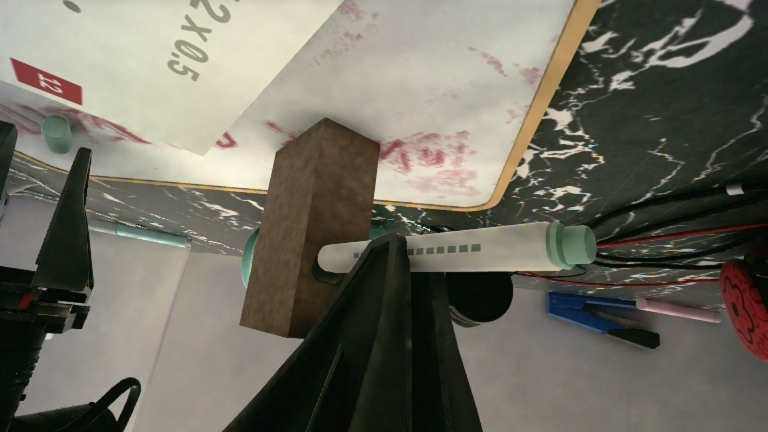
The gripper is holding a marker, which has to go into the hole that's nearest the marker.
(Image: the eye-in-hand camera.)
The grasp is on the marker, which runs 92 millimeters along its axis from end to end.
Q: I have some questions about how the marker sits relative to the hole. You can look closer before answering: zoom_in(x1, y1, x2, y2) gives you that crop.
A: zoom_in(280, 210, 380, 310)
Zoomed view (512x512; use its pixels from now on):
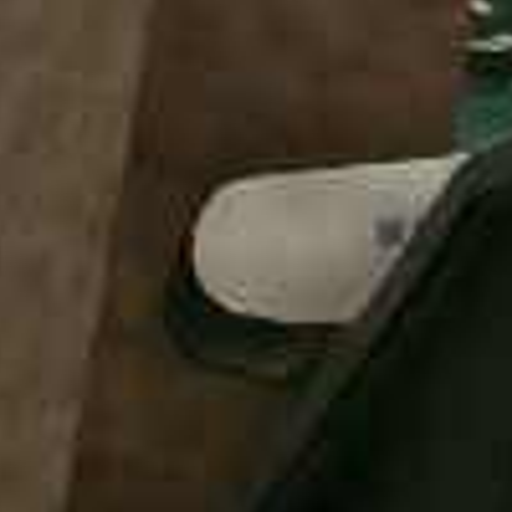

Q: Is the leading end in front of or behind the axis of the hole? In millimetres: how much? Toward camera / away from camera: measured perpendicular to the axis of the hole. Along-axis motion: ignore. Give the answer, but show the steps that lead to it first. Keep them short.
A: Leading end at [259, 251], hole at [251, 301]
Gap along the axis ≈ 5.8 mm
Pushed straight in, it lands at [220, 255]
Its miss has a component of 27.9 px toward the viewer
Scale that way ≈ 11.01 px/mm
Offset = 27.9 / 11.01 = 2.5 mm
Final answer: In front, 2.5 mm

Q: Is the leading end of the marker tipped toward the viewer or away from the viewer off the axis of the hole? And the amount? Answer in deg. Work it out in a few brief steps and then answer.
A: If it were straight, the marker would be seen about 31° from end-on
It's seen about 35° from end-on
Its back end leans 35 - 31 = 4° away from the viewer, so its leading end points toward the viewer
Final answer: Toward, 4°

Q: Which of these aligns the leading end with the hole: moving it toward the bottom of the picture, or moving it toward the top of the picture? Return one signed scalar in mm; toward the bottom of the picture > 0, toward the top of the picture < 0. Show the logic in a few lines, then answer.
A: Leading end at [259, 251], hole at [251, 301]
Gap along the axis ≈ 5.8 mm
Pushed straight in, it lands at [220, 255]
Its miss has a component of 48.1 px toward the top of the picture
Scale that way ≈ 12.68 px/mm
Offset = 48.1 / 12.68 = 3.8 mm
Final answer: 3.8
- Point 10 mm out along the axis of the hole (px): [320, 296]
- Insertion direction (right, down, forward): [-0.64, 0.15, 0.75]
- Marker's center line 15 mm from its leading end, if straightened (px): [370, 239]
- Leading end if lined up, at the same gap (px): [290, 298]
